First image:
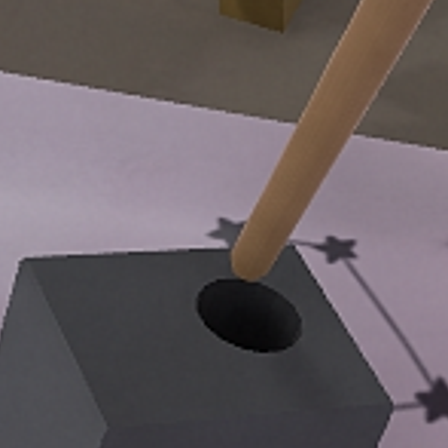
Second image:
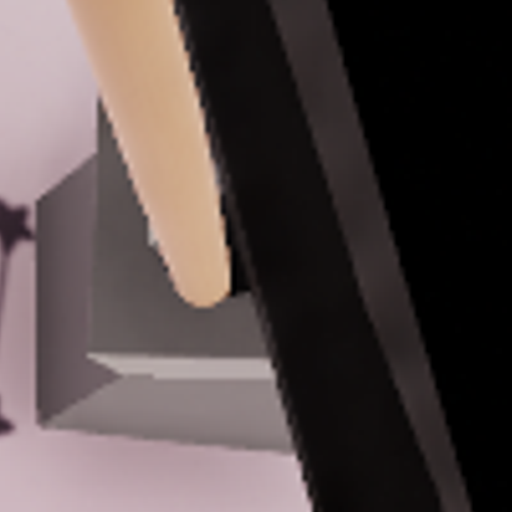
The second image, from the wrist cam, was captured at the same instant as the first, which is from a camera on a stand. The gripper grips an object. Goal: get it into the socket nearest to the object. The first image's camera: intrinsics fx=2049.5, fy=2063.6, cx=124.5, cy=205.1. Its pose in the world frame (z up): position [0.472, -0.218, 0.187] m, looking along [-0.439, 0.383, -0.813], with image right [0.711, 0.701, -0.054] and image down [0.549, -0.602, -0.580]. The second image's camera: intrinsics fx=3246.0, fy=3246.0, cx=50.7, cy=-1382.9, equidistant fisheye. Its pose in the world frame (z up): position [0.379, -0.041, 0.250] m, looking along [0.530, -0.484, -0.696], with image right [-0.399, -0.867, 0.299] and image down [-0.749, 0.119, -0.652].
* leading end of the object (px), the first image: (245, 269)
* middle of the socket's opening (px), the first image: (249, 314)
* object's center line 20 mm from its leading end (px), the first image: (327, 123)
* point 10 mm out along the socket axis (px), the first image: (279, 231)
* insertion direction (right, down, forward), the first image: [-0.24, 0.78, 0.58]
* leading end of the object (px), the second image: (204, 284)
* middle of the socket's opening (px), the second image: (219, 230)
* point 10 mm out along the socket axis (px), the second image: (214, 219)
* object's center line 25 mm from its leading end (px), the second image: (179, 199)
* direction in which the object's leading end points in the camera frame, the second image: [0.11, 0.68, 0.73]
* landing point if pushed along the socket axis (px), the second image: (205, 285)
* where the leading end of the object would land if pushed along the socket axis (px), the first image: (240, 284)

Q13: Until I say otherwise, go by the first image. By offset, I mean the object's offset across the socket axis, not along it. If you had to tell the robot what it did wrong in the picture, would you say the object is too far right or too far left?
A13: I'd say it's too far left.

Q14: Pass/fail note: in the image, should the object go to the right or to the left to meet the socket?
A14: To the right

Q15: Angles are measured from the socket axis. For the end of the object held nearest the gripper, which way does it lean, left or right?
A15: right

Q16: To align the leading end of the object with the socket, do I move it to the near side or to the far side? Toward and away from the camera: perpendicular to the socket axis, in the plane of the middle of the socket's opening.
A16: near side

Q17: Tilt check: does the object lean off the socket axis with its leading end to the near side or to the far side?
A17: far side

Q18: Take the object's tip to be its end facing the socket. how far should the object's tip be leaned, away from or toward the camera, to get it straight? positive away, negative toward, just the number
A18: -7°

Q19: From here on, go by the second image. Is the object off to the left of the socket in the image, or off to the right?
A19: It's off to the left.

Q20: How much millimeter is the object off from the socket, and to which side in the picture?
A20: 1.1 mm to the left

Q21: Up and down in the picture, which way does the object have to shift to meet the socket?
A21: Up

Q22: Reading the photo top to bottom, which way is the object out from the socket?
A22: Toward the bottom
